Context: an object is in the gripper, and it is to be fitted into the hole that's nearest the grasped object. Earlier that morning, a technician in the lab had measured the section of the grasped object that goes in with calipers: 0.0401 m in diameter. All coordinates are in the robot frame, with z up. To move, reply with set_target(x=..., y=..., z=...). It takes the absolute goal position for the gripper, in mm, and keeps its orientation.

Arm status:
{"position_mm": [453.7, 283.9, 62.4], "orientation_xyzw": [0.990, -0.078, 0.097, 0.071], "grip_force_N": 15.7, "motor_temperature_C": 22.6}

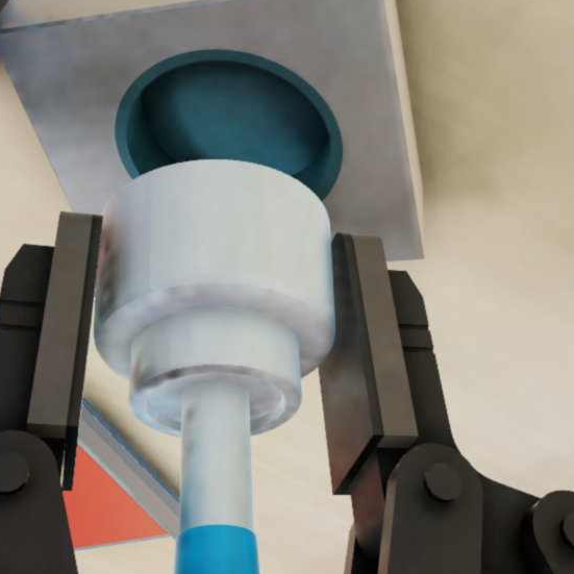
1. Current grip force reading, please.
15.7 N

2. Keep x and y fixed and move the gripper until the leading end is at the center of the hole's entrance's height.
set_target(x=453.7, y=283.9, z=34.8)
